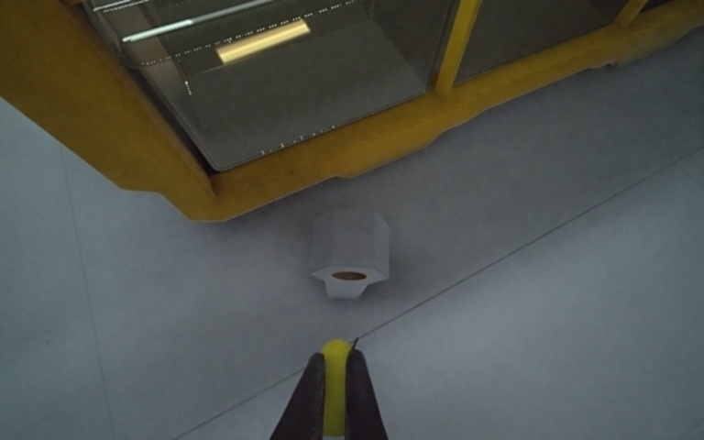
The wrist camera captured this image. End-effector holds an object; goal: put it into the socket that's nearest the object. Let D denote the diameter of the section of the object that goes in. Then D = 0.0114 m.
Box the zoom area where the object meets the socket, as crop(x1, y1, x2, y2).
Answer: crop(170, 150, 460, 440)
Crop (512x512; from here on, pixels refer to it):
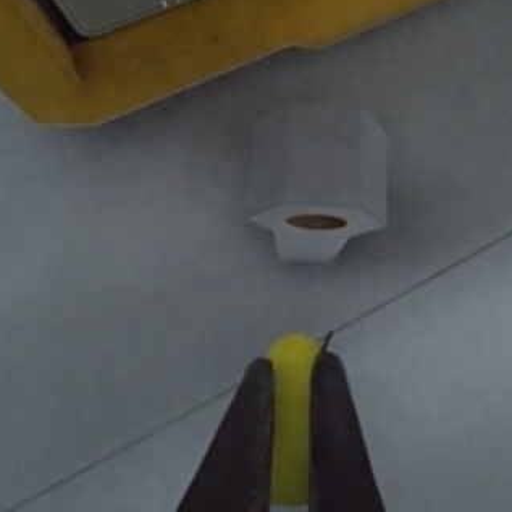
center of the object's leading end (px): (297, 333)
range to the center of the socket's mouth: 11.5 cm
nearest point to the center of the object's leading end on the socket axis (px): (311, 335)
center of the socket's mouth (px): (316, 222)
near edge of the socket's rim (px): (317, 214)
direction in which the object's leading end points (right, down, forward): [0.04, -0.95, 0.30]
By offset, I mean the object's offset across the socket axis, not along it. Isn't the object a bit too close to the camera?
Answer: Yes
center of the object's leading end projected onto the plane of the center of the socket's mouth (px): (303, 218)
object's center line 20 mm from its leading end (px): (291, 461)
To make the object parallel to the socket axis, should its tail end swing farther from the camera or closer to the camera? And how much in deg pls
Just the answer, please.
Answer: closer, 7°
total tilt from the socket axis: 7°
